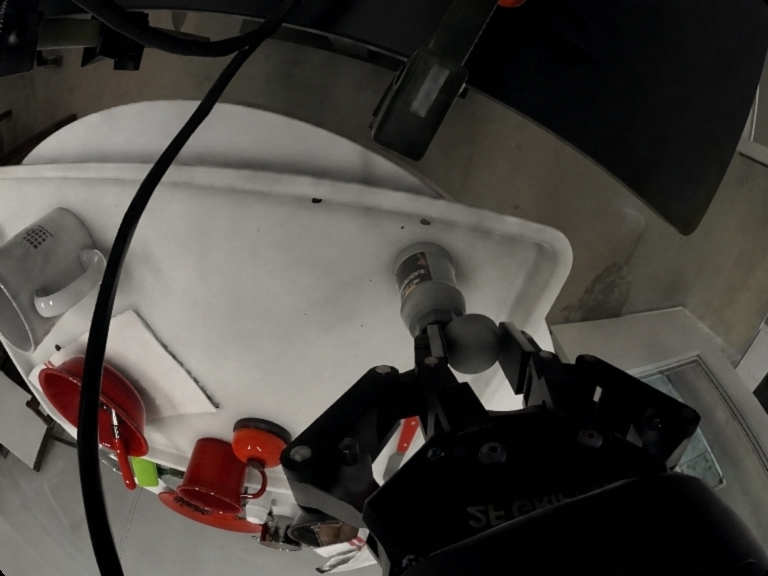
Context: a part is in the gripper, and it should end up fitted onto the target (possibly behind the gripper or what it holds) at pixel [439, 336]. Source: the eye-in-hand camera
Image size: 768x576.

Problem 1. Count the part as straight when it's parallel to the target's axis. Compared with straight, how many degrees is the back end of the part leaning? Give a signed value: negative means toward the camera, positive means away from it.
-13°
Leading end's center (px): [470, 340]
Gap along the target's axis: 9 mm
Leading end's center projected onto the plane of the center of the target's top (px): [466, 329]
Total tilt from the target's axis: 13°
